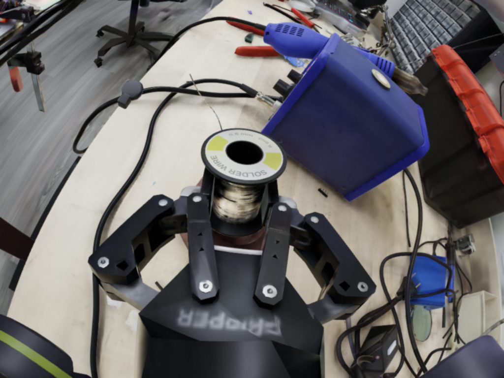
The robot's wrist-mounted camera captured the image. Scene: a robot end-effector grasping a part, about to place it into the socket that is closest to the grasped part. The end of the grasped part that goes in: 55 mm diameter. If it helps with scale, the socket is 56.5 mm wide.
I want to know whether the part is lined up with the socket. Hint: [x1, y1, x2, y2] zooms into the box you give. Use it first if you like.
[100, 20, 360, 280]
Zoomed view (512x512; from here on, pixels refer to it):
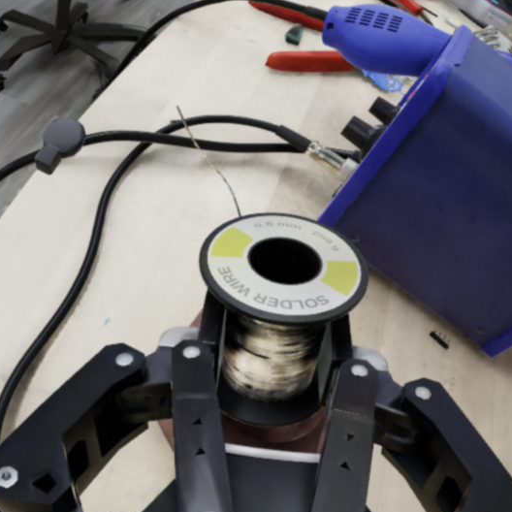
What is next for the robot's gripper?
Swing the part's rear end 14° right and 17° toward the bottom of the picture, pivoting on its leading end. Move the part 6 mm right and 2 mm toward the top of the picture. Then push it straight in.
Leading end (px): (266, 368)
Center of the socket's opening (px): (270, 376)
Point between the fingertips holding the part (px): (275, 307)
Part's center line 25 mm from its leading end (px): (274, 324)
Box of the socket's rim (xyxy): [205, 315, 330, 442]
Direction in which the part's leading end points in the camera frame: [-0.15, 0.68, 0.71]
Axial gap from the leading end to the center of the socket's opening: 11 mm
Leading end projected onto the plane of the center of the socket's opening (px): (257, 378)
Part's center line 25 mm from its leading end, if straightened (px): (291, 343)
